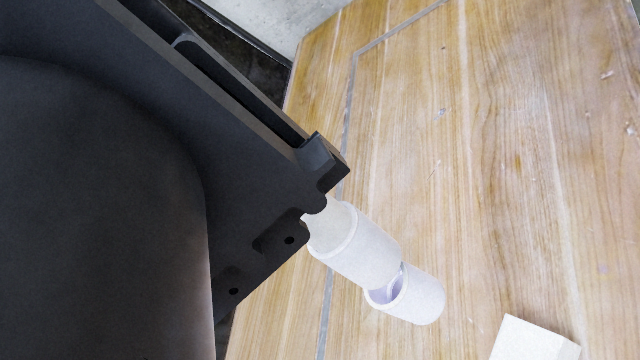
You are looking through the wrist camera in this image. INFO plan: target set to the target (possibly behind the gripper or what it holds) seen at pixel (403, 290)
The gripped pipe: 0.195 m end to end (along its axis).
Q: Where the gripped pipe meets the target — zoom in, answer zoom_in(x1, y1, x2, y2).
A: zoom_in(240, 120, 480, 360)
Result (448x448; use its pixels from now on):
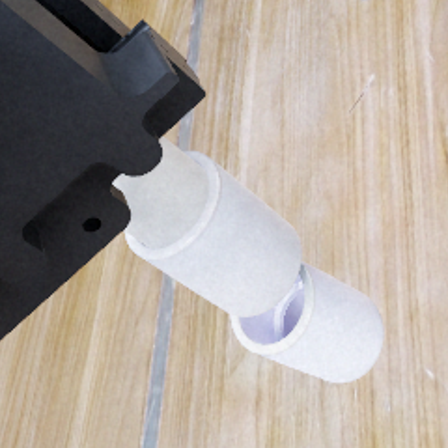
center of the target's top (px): (305, 318)
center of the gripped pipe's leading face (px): (255, 265)
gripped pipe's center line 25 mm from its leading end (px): (208, 230)
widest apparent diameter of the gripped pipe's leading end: 108 px
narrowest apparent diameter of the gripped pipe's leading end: 82 px
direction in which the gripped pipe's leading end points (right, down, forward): [0.64, 0.52, 0.57]
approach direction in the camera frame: [0.70, 0.42, 0.57]
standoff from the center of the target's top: 38 mm
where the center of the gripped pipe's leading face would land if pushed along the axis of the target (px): (325, 299)
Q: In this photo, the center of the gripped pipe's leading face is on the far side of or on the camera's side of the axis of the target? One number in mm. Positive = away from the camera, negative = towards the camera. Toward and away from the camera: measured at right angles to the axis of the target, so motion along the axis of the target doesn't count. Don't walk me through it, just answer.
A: -4
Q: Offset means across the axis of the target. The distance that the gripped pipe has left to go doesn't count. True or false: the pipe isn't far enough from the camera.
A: True
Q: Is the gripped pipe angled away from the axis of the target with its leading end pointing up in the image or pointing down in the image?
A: down
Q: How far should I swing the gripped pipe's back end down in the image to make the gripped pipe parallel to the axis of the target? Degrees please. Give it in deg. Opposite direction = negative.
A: 6.8
